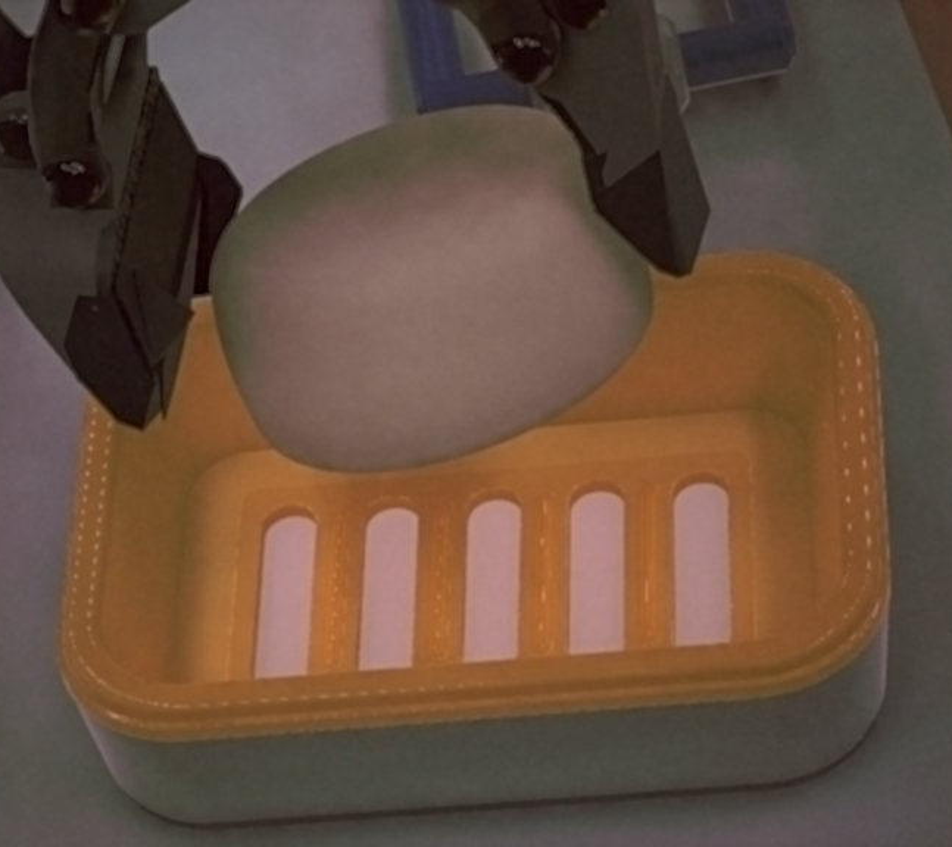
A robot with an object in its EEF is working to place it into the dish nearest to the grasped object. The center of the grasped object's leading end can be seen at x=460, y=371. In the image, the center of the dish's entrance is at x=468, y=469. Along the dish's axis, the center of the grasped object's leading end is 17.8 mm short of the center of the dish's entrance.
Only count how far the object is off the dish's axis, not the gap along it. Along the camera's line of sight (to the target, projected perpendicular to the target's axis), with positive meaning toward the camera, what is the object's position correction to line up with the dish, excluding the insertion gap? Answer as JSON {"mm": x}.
{"mm": 4.2}

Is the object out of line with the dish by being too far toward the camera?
No

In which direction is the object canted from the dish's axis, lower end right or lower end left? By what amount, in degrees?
Right, 8 deg

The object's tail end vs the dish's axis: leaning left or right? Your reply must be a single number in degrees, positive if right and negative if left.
-8

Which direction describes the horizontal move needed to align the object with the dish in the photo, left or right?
Left

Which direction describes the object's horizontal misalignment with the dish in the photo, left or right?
Right

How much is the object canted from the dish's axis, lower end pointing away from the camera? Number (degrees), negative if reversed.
-19

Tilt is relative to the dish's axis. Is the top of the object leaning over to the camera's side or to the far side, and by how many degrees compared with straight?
To the far side, 19 degrees.
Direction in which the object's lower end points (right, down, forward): [0.31, 0.85, 0.43]
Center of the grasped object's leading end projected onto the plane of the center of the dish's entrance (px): x=476, y=448
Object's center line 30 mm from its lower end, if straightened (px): x=431, y=234
